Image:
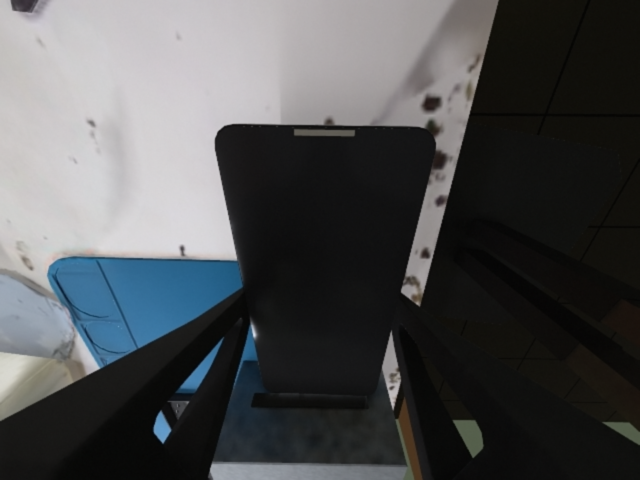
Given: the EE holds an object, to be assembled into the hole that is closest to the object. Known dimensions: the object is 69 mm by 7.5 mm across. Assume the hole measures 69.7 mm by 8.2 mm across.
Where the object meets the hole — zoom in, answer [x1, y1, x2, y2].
[110, 70, 490, 450]
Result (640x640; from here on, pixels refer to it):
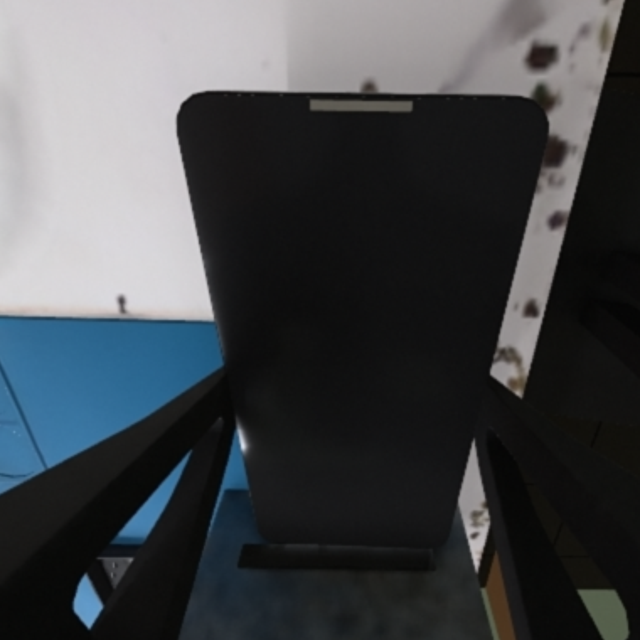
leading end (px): (352, 535)
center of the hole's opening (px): (336, 557)
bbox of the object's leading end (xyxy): [266, 522, 438, 550]
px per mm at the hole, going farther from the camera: 3.0
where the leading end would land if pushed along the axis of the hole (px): (352, 536)
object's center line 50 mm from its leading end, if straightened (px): (354, 438)

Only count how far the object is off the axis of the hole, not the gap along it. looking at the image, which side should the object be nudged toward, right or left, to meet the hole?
left

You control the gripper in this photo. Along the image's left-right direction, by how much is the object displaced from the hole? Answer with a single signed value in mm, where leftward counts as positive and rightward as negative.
-5.8 mm

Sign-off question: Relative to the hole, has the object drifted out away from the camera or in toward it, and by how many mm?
Out away from the camera, 7.1 mm

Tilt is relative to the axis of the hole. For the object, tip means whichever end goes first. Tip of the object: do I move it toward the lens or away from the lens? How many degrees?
Toward the lens, 4°

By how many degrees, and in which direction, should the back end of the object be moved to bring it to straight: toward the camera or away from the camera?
4°, away from the camera

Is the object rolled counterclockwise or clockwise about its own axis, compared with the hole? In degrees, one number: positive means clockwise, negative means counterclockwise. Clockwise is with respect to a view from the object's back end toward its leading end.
1
